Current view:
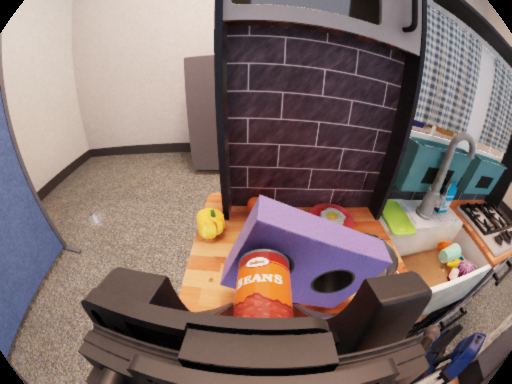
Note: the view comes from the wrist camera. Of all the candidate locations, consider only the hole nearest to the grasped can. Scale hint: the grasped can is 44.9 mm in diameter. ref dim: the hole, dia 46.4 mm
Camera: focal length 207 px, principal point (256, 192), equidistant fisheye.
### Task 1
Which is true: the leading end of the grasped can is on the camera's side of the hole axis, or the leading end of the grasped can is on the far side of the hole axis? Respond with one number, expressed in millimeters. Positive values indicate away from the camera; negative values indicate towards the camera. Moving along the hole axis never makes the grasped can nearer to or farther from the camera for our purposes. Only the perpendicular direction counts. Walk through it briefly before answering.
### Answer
Leading end at (264, 265), hole at (268, 266)
Gap along the axis ≈ 9.8 mm
Pushed straight in, it lands at (264, 257)
Its miss has a component of 9.5 px towards the camera
Scale that way ≈ 0.62 px/mm
Offset = 9.5 / 0.62 = 15.3 mm
Answer: -15.3
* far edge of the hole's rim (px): (267, 279)
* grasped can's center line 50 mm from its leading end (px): (262, 316)
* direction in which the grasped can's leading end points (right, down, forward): [0.04, -0.50, 0.86]
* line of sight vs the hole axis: 55°
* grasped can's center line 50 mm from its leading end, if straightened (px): (260, 317)
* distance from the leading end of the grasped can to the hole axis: 15.8 mm
